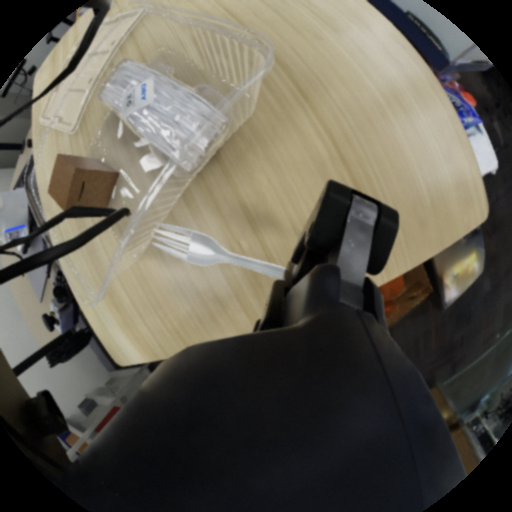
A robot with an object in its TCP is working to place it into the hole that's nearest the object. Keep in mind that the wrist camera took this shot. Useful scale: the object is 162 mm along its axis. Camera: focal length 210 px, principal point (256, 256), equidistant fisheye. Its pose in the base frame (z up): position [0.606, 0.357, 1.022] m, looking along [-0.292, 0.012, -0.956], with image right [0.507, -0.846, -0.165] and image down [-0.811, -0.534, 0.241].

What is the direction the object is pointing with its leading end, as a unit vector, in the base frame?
[-0.24, 0.97, 0.08]

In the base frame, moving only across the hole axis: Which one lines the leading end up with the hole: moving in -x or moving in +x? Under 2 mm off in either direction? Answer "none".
-x

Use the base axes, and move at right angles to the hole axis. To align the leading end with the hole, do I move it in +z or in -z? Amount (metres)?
-z, 0.006 m

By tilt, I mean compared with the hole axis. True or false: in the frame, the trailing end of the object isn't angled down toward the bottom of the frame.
True

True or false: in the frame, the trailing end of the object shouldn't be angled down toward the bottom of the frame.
False

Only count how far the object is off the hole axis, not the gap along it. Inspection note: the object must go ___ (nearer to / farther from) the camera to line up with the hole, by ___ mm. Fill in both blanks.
Farther from, 14 mm

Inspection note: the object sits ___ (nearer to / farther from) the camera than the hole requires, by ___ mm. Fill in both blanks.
Nearer to, 14 mm

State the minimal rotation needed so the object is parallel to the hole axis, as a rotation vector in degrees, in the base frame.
[-5, 0, -14]
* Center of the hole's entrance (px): (81, 191)
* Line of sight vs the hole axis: 40 degrees
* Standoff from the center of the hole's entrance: 0.124 m
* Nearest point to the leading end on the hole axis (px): (150, 247)
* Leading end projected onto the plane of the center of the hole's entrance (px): (81, 178)
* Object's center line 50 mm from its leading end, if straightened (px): (199, 265)
